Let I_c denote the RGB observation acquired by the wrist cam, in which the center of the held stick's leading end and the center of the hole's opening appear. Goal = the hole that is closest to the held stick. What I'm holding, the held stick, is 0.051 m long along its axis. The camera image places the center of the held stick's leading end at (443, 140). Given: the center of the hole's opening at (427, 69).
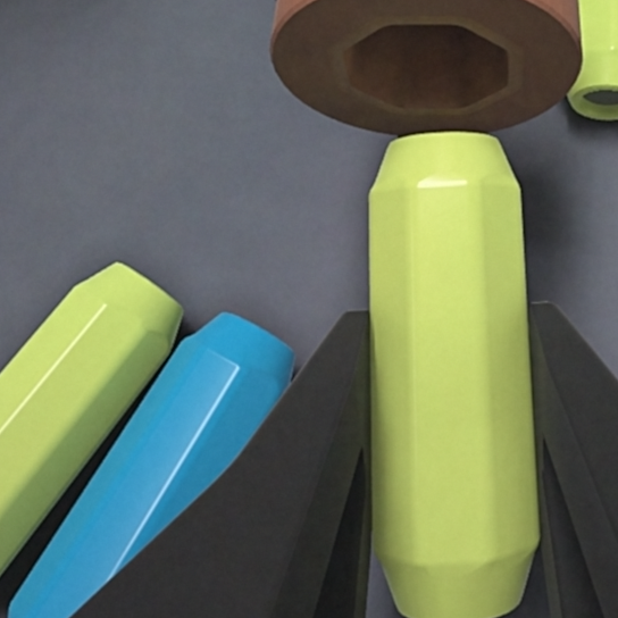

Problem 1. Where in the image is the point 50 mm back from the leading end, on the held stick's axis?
(458, 589)
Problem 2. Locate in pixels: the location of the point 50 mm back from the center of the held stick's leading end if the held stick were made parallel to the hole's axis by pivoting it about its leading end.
(432, 615)
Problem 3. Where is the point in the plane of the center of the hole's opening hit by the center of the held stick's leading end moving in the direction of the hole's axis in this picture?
(444, 105)
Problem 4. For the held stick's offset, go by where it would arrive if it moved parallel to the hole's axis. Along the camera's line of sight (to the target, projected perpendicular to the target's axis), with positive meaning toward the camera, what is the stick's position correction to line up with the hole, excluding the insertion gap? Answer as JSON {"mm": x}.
{"mm": 8.8}
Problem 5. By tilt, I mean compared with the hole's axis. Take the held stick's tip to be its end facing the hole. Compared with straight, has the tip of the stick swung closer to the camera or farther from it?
closer
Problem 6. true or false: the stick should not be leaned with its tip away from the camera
false
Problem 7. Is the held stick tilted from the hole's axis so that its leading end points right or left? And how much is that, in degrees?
left, 4°
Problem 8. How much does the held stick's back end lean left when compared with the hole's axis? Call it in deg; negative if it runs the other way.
-4
